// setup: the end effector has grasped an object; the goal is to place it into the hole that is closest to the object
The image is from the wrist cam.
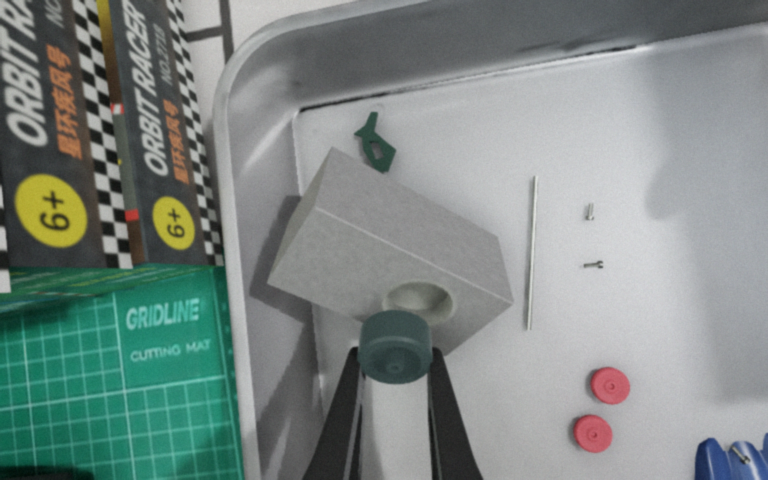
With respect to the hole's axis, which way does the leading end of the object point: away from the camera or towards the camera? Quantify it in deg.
away, 4°
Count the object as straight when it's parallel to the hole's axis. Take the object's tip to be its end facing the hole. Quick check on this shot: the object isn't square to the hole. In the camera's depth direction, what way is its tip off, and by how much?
Away from the camera, 4°
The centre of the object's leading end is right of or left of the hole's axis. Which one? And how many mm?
left, 6.6 mm
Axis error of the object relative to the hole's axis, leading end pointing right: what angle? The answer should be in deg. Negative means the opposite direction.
-1
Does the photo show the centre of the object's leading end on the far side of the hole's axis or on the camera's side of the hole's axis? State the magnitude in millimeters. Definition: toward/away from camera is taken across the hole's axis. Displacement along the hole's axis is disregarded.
far side, 1.4 mm
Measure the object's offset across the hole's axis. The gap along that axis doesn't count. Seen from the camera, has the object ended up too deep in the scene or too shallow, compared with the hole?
Too deep
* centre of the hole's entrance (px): (417, 305)
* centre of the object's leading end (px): (395, 332)
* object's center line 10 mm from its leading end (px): (394, 360)
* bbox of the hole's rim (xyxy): [382, 281, 452, 327]
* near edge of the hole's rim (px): (418, 281)
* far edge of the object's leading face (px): (395, 355)
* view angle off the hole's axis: 50°
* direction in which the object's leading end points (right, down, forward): [0.04, -0.59, 0.80]
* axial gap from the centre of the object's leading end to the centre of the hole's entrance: 9.4 mm
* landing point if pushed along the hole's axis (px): (396, 308)
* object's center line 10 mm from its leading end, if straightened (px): (394, 362)
